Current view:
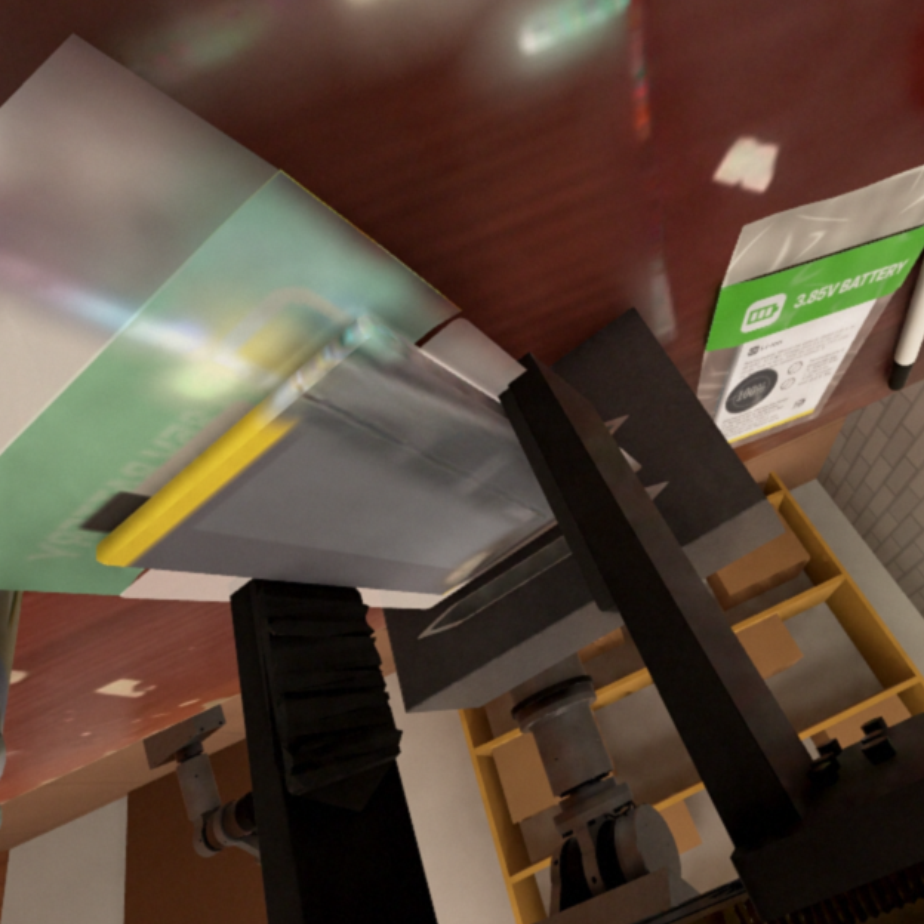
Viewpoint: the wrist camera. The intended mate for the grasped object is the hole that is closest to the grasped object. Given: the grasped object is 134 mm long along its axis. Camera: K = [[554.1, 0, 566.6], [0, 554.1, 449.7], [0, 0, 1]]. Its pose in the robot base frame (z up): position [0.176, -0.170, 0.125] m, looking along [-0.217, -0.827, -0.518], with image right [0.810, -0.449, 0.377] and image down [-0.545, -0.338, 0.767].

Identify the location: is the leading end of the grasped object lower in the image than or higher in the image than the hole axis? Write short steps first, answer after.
Leading end at [531, 541], hole at [535, 564]
Gap along the axis ≈ 5.4 mm
Pushed straight in, it lands at [540, 545]
Its miss has a component of 19.5 px toward the top of the picture
Scale that way ≈ 3.33 px/mm
Offset = 19.5 / 3.33 = 5.9 mm
So: Higher
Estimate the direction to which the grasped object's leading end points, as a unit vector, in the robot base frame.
[0.05, -1.00, -0.04]
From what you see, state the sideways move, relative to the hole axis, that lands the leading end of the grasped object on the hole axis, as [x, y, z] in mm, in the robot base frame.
[-3.9, 0.0, 4.5]
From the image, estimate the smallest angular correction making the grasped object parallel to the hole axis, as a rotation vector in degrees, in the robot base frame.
[-2, 0, -3]
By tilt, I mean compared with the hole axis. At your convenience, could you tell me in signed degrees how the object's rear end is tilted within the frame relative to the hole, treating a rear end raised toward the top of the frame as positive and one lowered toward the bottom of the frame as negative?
-3°
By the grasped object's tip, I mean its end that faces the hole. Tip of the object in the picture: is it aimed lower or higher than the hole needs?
higher
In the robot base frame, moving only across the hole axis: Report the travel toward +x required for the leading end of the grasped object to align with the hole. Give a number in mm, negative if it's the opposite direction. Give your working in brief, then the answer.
Move toward the bottom of the picture ≈ 5.9 mm, along [-0.74, 0.00, 0.68]
Move away from the viewer ≈ -0.7 mm, along [-0.68, 0.00, -0.74]
x: 5.9 × -0.74 + -0.7 × -0.68 = -3.9 mm
So: -3.9
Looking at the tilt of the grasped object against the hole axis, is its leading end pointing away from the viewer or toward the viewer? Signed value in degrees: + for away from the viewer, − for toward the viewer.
0
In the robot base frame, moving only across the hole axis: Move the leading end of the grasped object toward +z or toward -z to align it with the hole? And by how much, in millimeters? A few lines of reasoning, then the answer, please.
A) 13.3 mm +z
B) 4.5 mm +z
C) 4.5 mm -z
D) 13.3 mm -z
Move toward the bottom of the picture ≈ 5.9 mm, along [-0.74, 0.00, 0.68]
Move away from the viewer ≈ -0.7 mm, along [-0.68, 0.00, -0.74]
z: 5.9 × 0.68 + -0.7 × -0.74 = 4.5 mm
So: B
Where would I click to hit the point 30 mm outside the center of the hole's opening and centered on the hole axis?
[478, 545]
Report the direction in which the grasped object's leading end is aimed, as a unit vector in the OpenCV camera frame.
[0.47, 0.28, 0.83]
